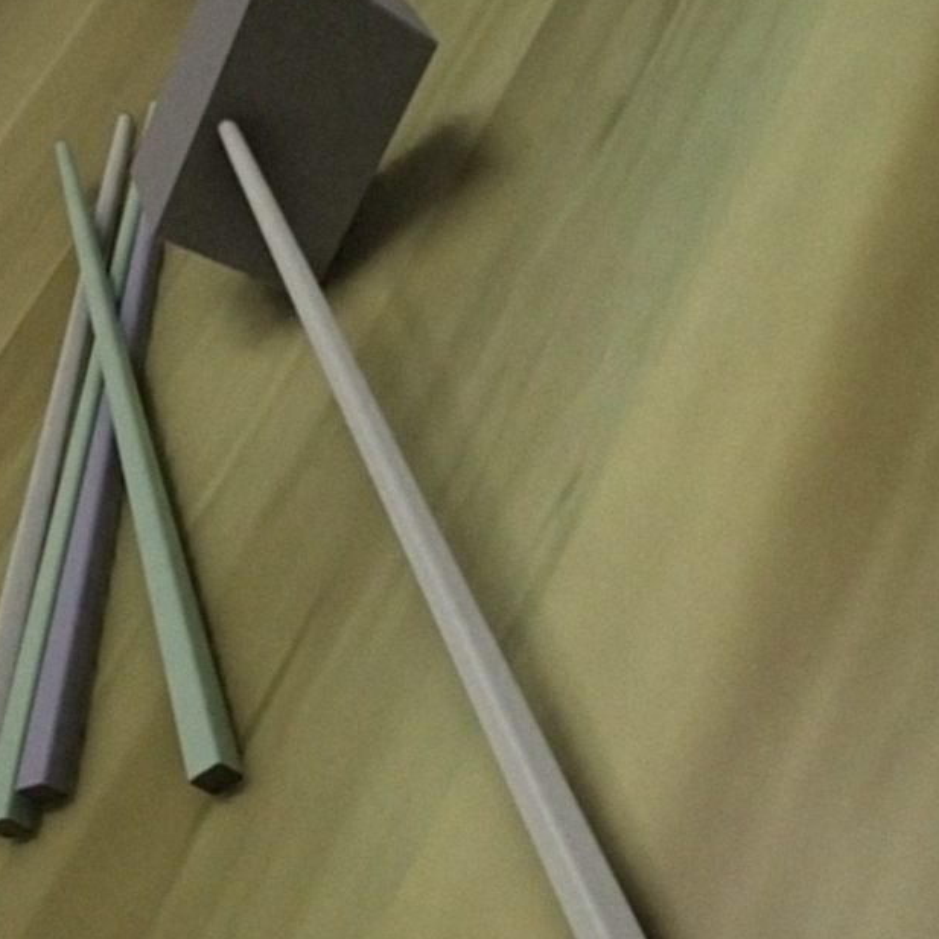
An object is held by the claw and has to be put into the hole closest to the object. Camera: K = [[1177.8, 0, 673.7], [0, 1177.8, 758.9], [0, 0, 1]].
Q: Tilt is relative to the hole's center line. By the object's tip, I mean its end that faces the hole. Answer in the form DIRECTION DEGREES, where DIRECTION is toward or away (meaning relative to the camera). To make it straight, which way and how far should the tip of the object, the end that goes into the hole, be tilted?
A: away 9

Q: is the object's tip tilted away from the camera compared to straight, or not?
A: no

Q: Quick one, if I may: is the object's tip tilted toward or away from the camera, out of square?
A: Toward

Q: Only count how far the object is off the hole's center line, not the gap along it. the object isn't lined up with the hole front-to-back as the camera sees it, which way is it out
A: forward, toward the camera
